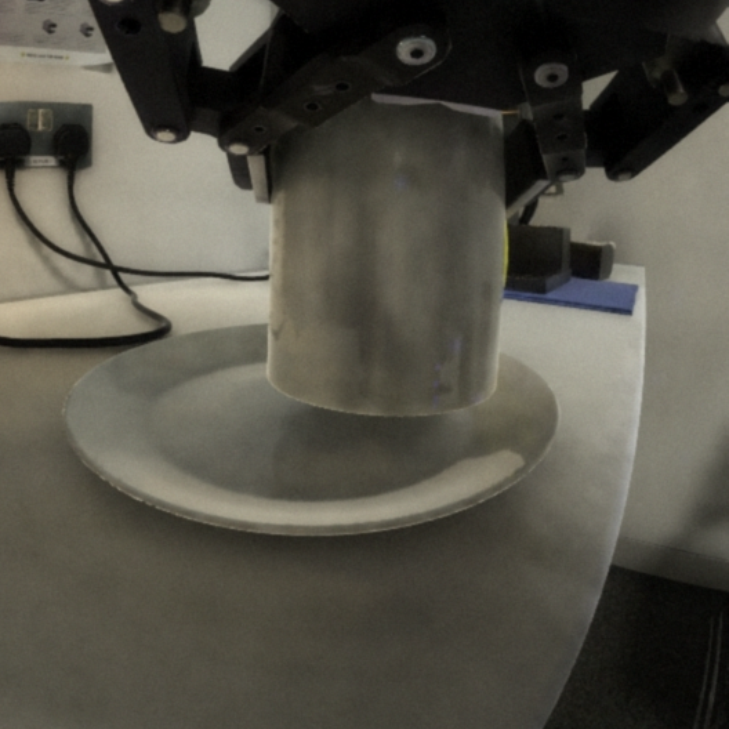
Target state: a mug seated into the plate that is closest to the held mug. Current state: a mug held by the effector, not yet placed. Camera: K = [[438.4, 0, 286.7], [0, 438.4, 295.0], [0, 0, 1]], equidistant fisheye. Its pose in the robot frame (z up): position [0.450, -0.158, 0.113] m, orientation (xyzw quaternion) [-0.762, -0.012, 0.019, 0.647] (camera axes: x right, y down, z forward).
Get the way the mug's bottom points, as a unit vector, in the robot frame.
[-0.03, -0.08, -1.00]
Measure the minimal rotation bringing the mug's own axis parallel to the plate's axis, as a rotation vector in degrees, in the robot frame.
[5, -2, 0]
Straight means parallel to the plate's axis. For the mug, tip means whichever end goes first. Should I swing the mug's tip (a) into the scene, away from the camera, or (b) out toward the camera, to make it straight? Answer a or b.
a
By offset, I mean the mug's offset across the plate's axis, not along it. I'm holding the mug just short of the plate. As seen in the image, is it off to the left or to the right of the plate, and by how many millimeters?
To the right, 26 mm
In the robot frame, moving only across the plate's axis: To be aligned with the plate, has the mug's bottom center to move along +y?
yes
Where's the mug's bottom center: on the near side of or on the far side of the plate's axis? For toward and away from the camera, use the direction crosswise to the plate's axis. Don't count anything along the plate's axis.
near side
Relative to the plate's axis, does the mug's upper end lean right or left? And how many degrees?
right, 1 degree
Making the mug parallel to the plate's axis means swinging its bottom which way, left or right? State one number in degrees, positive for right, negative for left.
1
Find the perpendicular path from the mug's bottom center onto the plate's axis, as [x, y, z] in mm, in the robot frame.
[-25.0, 15.5, 0.0]
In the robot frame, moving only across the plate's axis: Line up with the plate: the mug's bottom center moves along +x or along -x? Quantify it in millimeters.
-x, 25 mm
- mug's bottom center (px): (381, 377)
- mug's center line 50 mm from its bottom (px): (387, 236)
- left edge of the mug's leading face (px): (268, 372)
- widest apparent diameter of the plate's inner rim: 482 px
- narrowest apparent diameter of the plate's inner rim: 200 px
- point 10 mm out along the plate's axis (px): (311, 350)
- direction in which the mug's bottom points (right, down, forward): [-0.02, 1.00, 0.08]
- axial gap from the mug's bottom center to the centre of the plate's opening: 4 mm
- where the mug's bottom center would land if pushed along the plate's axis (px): (381, 387)
